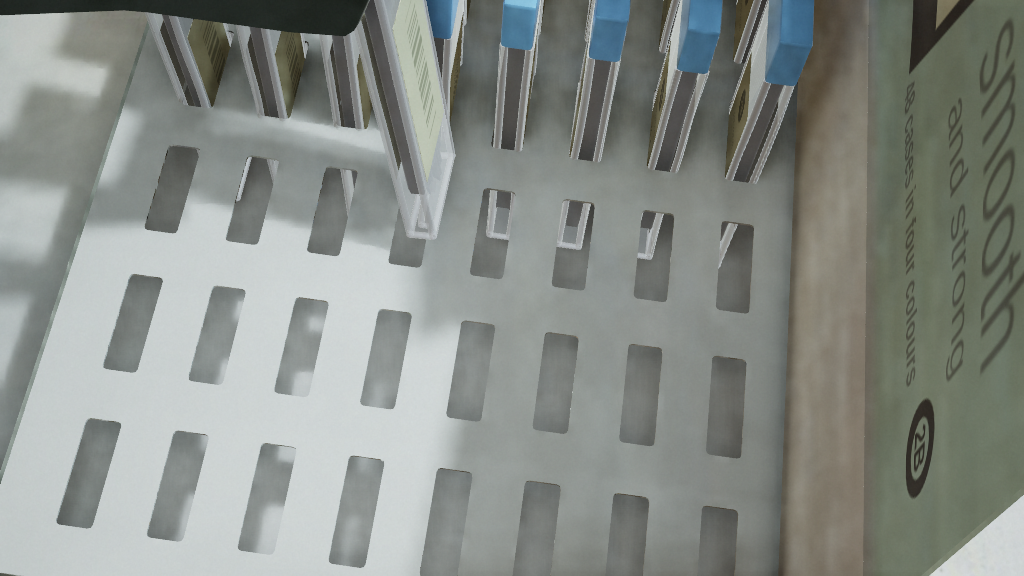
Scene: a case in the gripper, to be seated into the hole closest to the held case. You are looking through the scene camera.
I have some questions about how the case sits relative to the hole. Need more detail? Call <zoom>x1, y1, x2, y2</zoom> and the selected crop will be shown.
<zoom>280, 0, 720, 440</zoom>
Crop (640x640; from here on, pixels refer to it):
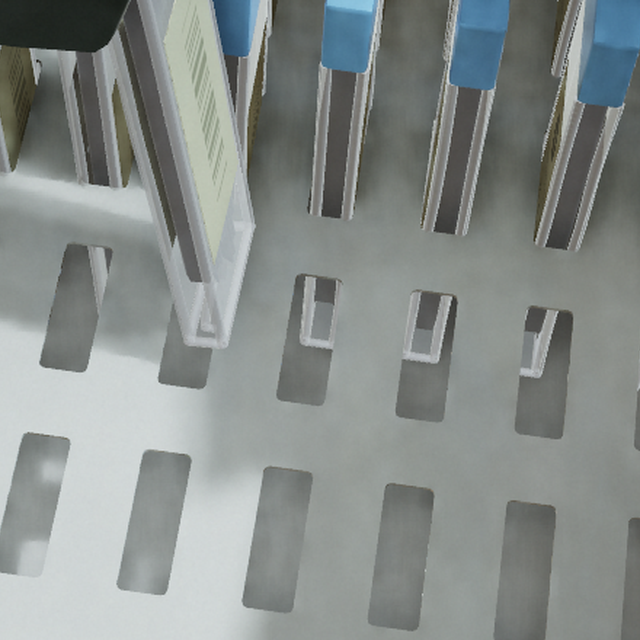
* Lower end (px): (220, 285)
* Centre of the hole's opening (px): (193, 322)
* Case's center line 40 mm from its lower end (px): (169, 55)
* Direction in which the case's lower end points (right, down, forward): [0.08, 0.51, 0.86]
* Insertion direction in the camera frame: [-0.05, 0.45, 0.89]
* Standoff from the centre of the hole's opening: 5.2 mm
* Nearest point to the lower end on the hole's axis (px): (192, 300)
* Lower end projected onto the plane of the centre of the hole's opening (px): (221, 307)

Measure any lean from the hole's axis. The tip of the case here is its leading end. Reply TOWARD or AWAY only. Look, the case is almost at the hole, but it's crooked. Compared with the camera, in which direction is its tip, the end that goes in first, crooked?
TOWARD

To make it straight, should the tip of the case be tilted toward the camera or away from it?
The tip should be tilted 4.4° away from the camera.

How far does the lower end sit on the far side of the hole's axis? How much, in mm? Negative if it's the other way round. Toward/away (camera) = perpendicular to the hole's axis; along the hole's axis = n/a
1.9

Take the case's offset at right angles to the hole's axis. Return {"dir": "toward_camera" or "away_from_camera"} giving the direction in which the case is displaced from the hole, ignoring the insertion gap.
{"dir": "away_from_camera"}
